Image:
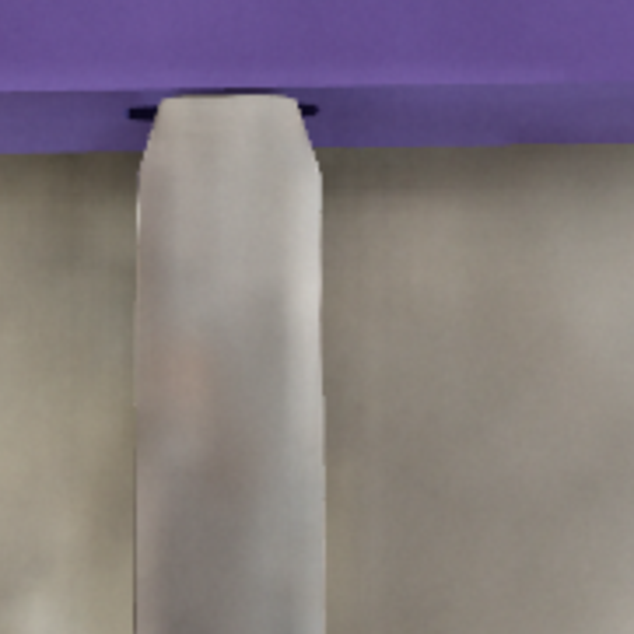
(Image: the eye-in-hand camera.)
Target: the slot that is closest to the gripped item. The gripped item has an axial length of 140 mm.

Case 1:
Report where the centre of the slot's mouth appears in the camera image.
(220, 112)

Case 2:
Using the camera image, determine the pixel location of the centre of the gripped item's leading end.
(228, 96)

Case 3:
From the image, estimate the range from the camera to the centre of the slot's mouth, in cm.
10.3 cm

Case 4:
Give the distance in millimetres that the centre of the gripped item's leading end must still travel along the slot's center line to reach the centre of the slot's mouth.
1 mm

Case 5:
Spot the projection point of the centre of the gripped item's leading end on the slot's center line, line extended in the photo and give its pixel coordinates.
(220, 121)

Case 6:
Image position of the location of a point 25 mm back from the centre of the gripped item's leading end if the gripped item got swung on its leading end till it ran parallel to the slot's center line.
(231, 525)

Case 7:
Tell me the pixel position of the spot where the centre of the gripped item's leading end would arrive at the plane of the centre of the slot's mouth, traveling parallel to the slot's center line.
(228, 86)

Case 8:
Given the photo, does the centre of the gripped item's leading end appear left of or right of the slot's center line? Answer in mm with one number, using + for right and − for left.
0

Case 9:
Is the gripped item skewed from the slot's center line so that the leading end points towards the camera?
Yes

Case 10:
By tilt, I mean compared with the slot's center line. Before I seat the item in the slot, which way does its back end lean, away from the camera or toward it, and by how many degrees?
Away from the camera, by 14.9 degrees.

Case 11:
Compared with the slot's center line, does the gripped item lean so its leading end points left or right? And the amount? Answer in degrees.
Right, 0.3 deg

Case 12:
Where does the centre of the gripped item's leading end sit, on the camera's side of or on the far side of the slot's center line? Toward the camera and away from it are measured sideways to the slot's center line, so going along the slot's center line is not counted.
Camera's side

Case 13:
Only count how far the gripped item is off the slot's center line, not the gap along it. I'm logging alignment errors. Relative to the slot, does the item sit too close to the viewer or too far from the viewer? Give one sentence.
It sits too close to the viewer.

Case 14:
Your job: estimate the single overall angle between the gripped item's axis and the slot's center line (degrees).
14.9 deg
